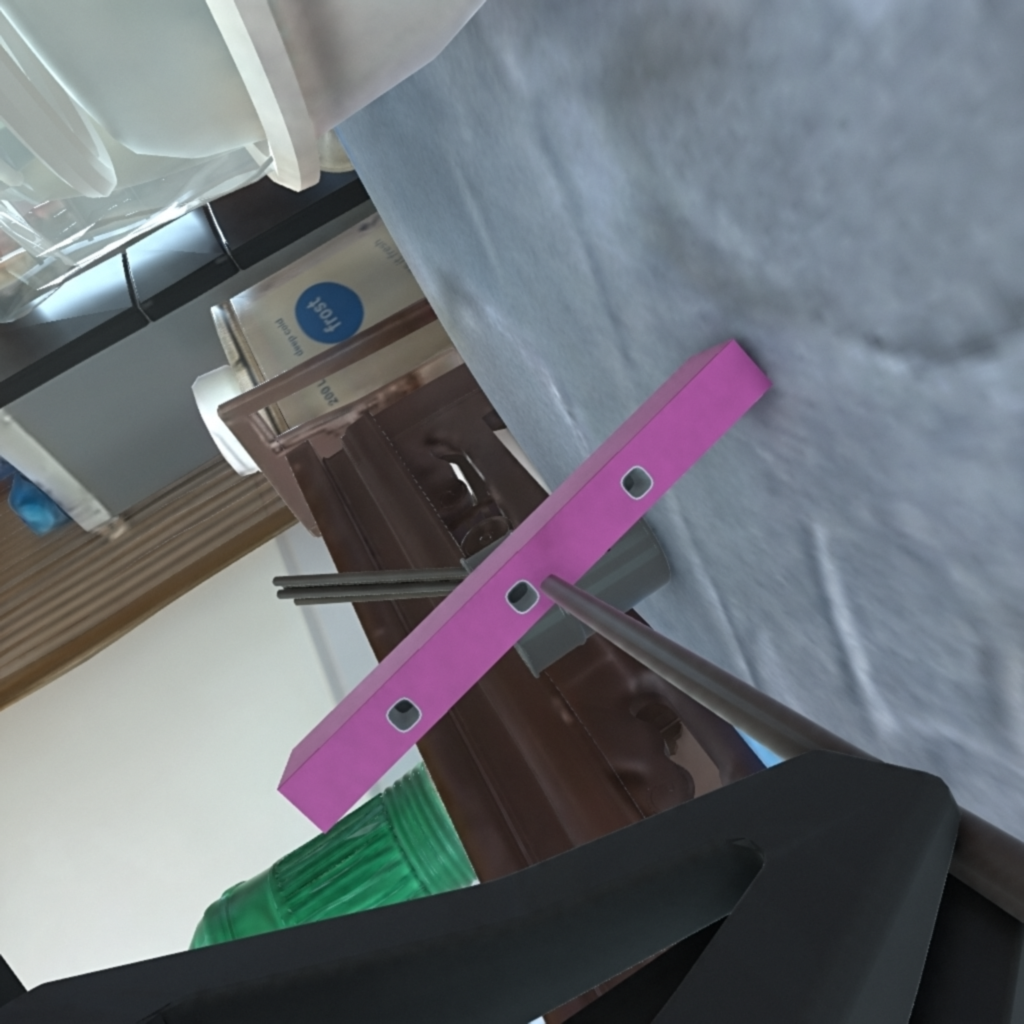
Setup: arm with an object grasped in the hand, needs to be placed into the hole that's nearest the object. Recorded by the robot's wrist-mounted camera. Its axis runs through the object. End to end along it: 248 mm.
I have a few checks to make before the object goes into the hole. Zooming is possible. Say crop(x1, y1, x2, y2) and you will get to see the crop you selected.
crop(490, 540, 620, 670)
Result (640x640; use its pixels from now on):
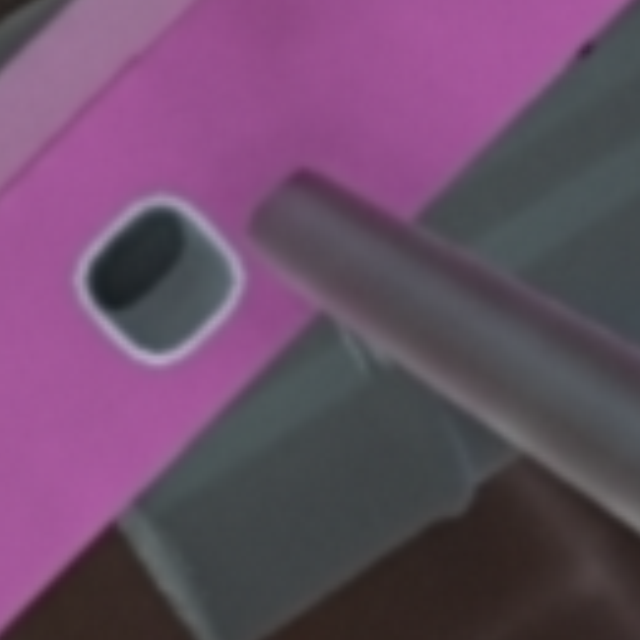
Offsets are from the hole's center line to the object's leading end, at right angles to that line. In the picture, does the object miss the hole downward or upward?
It misses upward in the picture.
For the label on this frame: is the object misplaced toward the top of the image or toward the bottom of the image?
Top
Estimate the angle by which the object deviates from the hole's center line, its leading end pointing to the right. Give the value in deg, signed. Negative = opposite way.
-1
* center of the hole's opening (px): [160, 279]
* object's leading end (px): [300, 226]
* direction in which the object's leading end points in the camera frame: [-0.17, -0.04, 0.98]
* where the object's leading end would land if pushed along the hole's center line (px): [267, 205]
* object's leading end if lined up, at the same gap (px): [188, 304]
